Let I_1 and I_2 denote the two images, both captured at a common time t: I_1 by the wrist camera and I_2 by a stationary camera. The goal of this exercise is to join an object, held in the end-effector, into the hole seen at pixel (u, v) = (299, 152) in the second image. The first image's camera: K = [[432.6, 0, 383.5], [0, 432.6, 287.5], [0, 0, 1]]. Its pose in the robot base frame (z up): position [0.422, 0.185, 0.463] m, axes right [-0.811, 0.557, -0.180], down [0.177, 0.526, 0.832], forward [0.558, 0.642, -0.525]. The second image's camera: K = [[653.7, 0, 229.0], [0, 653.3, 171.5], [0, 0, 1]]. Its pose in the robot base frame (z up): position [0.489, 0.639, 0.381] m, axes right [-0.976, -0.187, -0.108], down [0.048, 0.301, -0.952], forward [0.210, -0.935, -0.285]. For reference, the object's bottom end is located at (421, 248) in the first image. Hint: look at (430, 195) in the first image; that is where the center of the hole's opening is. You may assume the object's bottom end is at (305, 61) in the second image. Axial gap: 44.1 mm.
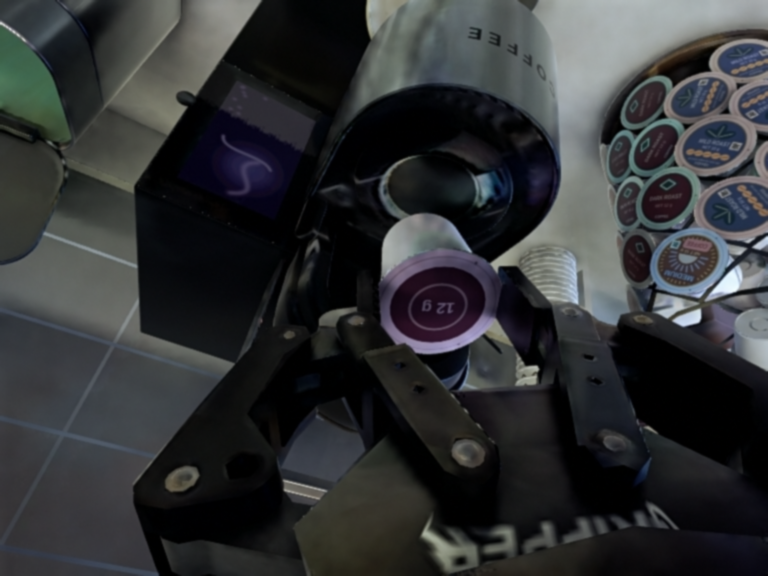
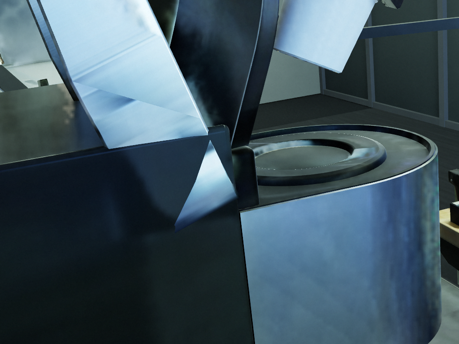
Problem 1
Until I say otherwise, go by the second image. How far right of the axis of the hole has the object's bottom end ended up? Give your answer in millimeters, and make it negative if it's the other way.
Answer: 6.7

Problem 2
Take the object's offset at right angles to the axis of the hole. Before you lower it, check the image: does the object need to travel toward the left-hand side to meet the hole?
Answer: Yes

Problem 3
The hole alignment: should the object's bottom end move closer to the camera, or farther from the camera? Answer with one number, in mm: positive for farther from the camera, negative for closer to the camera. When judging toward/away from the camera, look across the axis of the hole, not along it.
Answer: -7.3

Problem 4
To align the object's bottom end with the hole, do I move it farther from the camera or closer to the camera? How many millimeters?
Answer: 7.3 mm closer

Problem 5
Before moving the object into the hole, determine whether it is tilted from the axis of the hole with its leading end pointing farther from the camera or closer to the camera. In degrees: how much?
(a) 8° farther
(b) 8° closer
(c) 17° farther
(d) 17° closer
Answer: b

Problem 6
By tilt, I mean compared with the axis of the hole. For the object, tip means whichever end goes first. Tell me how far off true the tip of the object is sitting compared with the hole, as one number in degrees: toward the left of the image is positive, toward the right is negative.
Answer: 25°

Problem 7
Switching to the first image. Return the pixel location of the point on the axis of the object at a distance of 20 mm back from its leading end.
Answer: (428, 272)

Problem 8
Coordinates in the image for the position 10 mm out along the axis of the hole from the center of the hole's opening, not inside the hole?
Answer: (427, 209)

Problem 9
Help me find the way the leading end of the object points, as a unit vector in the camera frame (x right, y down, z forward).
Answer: [-0.08, -0.58, 0.81]

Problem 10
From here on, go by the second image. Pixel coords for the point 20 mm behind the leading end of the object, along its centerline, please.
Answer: (320, 21)

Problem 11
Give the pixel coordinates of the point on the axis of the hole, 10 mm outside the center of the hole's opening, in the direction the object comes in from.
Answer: (297, 133)

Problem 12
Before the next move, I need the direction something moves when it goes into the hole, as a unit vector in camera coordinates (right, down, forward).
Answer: [0.11, 0.95, 0.29]

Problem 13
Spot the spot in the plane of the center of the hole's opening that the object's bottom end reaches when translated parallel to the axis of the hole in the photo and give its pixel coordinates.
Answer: (312, 147)

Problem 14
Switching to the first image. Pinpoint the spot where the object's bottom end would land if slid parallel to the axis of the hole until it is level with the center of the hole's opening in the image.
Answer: (432, 182)
